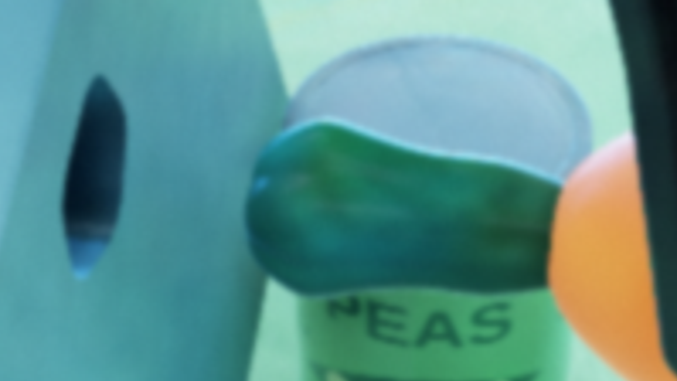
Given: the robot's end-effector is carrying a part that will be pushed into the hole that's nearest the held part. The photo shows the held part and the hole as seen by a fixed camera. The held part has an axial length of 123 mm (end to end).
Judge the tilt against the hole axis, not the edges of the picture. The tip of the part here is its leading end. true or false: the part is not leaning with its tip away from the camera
false
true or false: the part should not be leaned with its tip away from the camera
true
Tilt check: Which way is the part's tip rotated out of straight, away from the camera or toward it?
The tip is rotated 3° away from the camera.
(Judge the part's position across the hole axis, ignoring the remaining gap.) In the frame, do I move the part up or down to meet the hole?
up
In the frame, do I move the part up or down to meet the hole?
up
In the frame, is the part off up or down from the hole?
down
